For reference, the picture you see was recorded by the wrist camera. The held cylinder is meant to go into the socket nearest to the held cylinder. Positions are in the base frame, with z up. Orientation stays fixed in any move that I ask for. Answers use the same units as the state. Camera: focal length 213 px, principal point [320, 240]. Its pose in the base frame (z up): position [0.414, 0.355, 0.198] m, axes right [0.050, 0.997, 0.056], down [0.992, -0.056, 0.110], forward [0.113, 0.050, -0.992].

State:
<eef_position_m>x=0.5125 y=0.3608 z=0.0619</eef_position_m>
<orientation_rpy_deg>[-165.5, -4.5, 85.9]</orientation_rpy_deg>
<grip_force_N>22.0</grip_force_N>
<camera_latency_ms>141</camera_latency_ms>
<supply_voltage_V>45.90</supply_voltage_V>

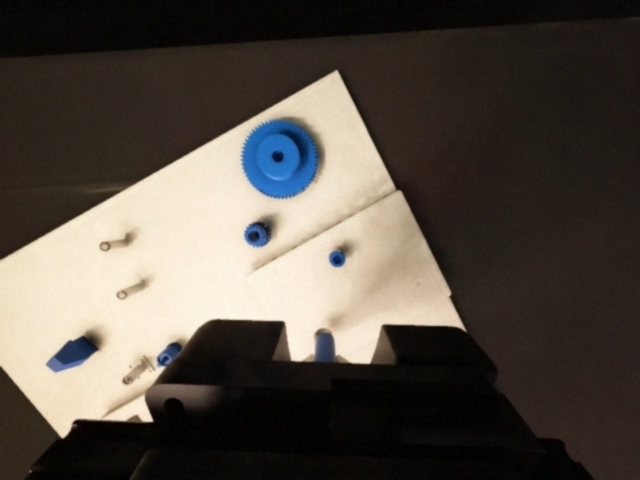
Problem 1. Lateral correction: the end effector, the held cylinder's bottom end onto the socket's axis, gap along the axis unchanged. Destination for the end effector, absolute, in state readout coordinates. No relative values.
x=0.5174 y=0.3605 z=0.0619

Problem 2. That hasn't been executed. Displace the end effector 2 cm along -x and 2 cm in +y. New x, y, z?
x=0.4925 y=0.3808 z=0.0619
